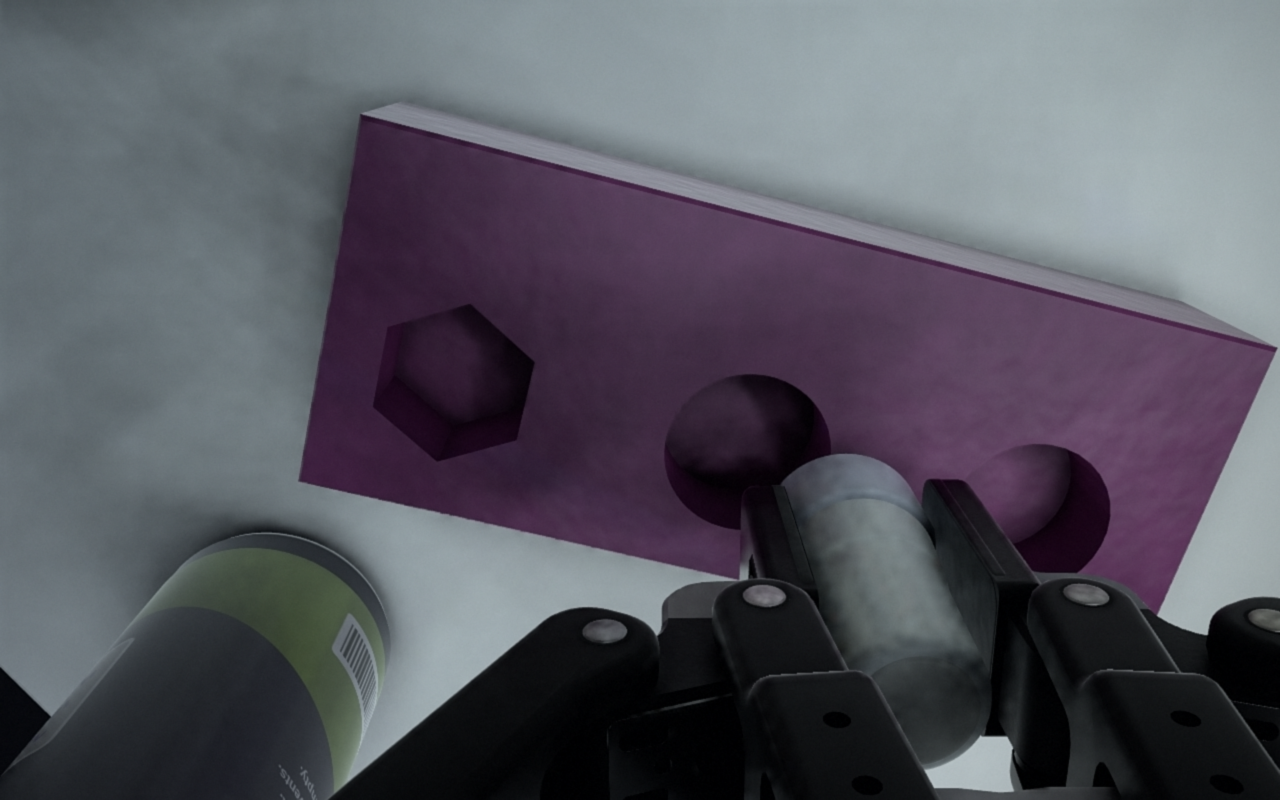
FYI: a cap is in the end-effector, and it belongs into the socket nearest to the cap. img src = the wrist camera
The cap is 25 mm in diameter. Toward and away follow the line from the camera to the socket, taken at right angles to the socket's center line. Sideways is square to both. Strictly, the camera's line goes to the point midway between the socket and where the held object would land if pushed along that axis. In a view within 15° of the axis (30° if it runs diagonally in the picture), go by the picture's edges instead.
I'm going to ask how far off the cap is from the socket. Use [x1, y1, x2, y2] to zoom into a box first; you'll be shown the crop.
[530, 150, 1110, 730]
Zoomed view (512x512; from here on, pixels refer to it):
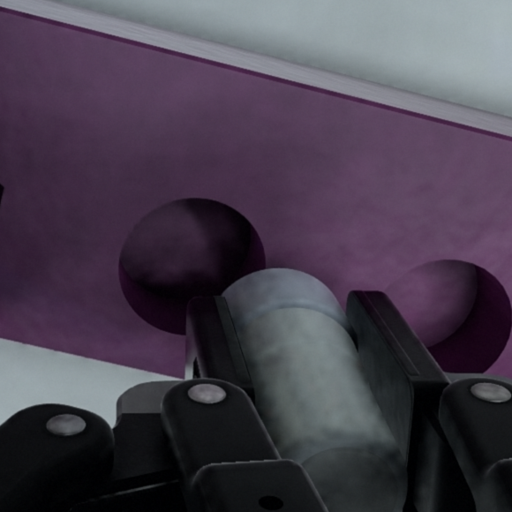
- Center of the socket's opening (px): (192, 268)
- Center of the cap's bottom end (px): (274, 330)
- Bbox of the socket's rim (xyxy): [118, 197, 265, 335]
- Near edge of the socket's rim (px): (167, 202)
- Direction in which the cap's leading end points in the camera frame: [0.00, -0.32, 0.95]
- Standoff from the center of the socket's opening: 14 mm
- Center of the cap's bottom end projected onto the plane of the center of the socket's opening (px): (261, 300)
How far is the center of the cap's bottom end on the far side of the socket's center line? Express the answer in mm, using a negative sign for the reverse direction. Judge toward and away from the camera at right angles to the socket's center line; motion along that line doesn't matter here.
11
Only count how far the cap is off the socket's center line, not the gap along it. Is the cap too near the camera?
No
